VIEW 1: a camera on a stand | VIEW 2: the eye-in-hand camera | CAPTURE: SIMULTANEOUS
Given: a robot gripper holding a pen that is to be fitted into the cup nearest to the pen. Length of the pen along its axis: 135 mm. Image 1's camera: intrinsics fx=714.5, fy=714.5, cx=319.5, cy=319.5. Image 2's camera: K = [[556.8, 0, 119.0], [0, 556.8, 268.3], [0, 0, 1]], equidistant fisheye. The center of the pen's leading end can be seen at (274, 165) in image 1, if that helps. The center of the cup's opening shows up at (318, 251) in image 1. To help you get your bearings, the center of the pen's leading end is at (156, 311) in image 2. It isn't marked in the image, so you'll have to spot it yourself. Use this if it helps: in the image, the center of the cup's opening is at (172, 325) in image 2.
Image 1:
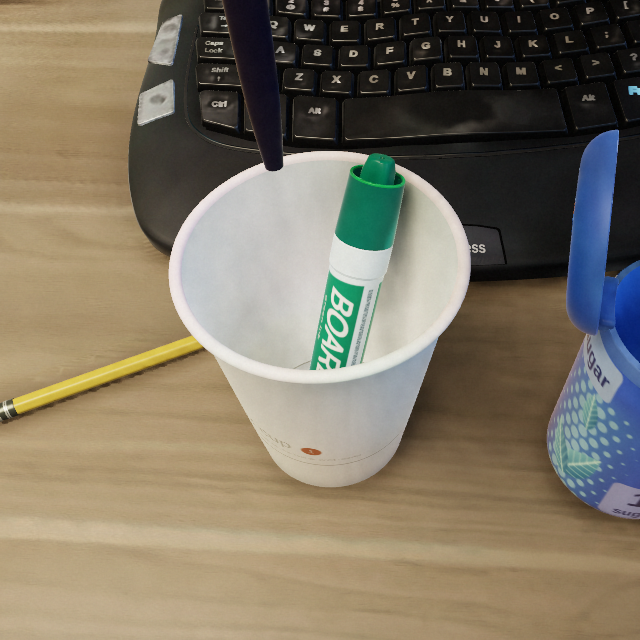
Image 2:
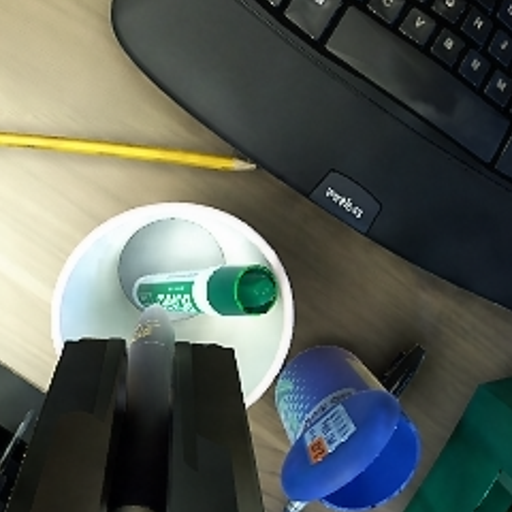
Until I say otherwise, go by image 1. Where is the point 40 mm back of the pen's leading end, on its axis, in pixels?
(248, 23)

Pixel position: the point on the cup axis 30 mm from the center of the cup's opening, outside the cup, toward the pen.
(312, 175)

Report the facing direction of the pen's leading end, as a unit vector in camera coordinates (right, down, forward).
[0.10, 0.67, 0.74]

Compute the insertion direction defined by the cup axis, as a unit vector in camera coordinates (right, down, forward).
[0.05, 0.59, 0.81]

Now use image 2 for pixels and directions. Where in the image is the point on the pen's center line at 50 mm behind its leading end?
(152, 346)

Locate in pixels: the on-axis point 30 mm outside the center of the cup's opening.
(173, 352)

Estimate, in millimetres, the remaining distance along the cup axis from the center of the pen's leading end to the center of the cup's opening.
26.7 mm

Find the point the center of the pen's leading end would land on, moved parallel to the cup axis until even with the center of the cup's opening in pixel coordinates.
(157, 292)

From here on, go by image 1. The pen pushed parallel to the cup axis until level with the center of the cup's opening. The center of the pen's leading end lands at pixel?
(283, 233)

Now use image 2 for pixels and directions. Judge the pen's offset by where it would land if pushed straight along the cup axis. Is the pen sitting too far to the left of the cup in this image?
Yes

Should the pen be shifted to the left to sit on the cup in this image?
No

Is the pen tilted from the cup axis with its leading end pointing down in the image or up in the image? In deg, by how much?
down, 6 degrees

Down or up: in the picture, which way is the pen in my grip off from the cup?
up

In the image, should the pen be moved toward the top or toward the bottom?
Bottom

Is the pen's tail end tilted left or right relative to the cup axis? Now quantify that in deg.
0 degrees
